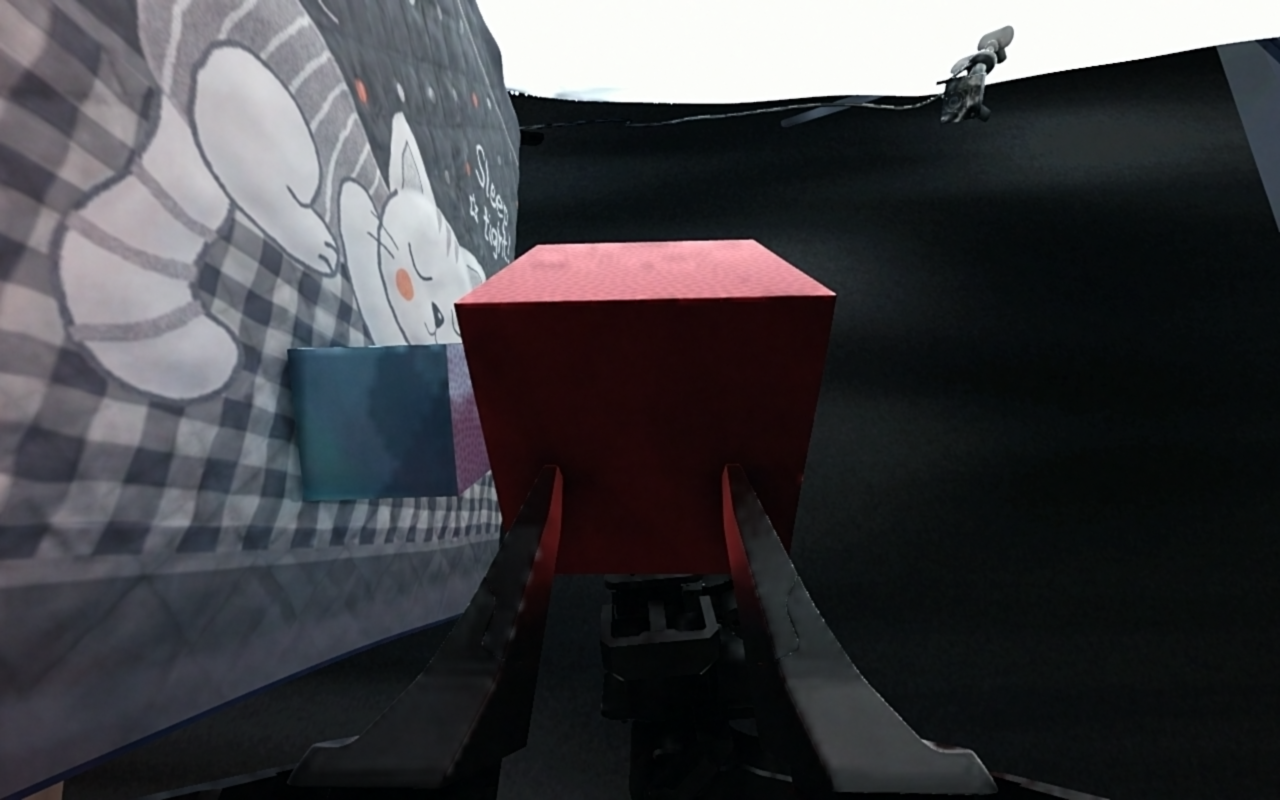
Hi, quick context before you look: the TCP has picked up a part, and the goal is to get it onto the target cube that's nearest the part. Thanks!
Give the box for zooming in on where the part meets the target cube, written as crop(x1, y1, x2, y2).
crop(270, 40, 780, 550)
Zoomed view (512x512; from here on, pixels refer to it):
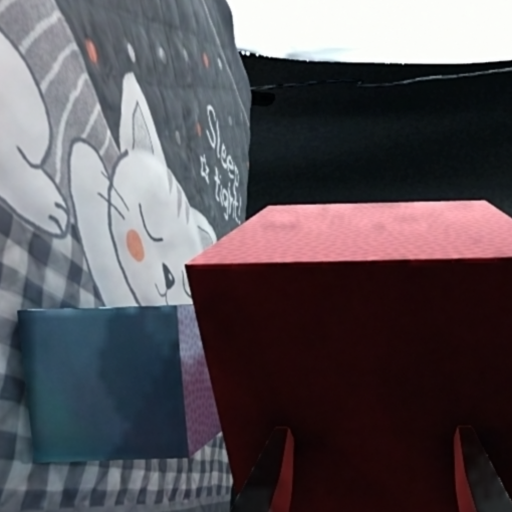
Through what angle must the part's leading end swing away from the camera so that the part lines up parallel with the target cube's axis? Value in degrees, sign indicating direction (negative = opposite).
-1
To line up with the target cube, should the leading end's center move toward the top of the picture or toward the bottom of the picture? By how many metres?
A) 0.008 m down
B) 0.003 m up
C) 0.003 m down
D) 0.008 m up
A
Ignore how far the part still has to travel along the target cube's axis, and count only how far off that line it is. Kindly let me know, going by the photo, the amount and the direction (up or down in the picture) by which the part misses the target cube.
Up, 8 mm
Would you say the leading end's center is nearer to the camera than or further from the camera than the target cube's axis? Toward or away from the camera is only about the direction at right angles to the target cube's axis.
Nearer
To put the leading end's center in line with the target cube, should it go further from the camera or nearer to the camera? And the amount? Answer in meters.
0.016 m further
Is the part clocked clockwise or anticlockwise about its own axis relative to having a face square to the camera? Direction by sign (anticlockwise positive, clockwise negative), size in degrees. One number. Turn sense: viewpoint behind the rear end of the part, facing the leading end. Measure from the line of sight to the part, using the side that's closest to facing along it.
26
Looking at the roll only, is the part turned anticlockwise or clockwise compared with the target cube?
Anticlockwise
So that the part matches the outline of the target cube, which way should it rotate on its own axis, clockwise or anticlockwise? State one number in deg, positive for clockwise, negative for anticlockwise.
20
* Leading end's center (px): (257, 352)
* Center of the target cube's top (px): (211, 371)
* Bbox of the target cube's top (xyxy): [177, 303, 235, 459]
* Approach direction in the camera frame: [-1.00, 0.02, 0.01]
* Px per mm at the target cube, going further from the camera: 0.8
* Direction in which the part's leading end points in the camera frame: [-1.00, 0.02, 0.02]
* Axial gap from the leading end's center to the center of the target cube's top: 0.025 m
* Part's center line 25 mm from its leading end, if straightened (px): (318, 351)
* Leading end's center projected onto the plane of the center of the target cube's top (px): (196, 354)
